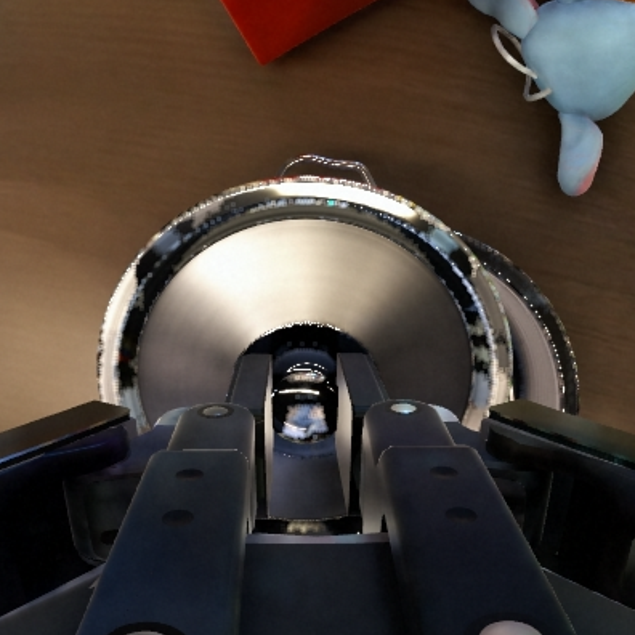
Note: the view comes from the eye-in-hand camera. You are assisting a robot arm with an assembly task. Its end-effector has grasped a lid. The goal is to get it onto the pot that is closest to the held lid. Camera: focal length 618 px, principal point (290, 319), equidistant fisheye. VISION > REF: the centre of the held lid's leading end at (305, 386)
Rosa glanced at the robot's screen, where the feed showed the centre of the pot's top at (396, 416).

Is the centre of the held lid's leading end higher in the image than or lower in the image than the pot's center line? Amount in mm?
Higher, 10.3 mm
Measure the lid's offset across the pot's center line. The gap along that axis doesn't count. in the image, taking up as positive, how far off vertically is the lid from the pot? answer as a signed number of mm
+10.3 mm
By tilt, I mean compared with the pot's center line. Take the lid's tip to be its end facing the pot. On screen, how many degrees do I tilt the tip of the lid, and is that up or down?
16°, down
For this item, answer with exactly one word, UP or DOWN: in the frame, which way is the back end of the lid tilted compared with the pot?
DOWN
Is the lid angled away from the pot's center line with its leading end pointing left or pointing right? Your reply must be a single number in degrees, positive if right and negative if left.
-7
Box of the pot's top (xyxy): [210, 221, 580, 586]
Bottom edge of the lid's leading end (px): (303, 525)
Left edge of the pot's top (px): (207, 411)
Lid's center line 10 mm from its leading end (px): (305, 407)
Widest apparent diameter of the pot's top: 373 px
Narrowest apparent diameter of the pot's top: 361 px
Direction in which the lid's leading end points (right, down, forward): [0.01, -0.35, 0.94]
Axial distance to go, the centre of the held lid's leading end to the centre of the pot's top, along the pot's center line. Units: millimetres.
Unclear from nearly end-on: roughly 2 to 19 mm. A side view would settle it.
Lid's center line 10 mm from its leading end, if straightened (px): (300, 394)
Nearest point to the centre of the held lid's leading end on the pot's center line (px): (399, 431)
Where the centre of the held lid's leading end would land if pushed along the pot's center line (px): (311, 375)
